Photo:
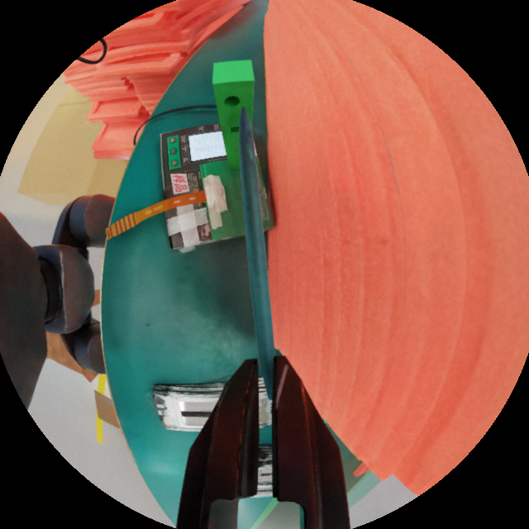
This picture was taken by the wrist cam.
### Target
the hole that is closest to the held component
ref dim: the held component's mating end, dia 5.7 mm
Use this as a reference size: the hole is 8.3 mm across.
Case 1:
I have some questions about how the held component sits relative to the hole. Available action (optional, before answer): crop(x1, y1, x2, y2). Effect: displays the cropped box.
crop(200, 60, 300, 160)
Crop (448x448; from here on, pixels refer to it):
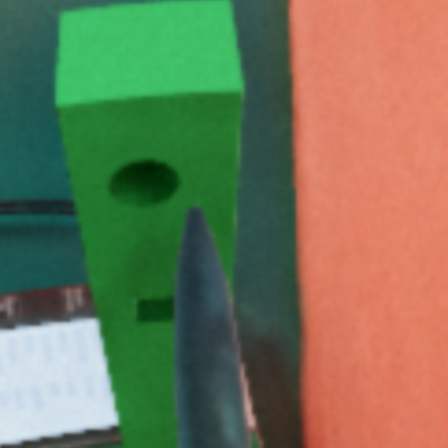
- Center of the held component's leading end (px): [194, 210]
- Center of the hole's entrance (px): [144, 184]
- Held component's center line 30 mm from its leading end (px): [210, 407]
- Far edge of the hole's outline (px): [146, 206]
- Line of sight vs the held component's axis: 41 degrees
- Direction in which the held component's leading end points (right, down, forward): [-0.10, -0.99, 0.03]
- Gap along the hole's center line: 6.4 mm
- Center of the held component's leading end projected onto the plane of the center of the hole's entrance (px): [191, 175]
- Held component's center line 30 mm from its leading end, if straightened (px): [213, 420]

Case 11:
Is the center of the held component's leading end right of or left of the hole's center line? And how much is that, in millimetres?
Right, 5.5 mm

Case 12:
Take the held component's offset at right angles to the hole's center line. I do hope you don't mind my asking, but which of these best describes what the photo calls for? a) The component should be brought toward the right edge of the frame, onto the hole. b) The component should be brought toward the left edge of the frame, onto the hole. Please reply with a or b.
b

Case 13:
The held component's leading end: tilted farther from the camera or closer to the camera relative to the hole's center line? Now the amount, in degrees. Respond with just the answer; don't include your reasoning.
Farther, 5 degrees

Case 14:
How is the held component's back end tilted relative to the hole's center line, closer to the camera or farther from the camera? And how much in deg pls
Closer, 5 degrees

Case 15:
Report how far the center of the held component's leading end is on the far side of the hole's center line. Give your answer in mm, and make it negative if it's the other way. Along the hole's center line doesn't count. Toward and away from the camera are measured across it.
-0.8

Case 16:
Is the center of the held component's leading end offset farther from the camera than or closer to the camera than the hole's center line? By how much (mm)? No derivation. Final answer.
Closer, 0.8 mm
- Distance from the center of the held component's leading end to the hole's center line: 5.5 mm
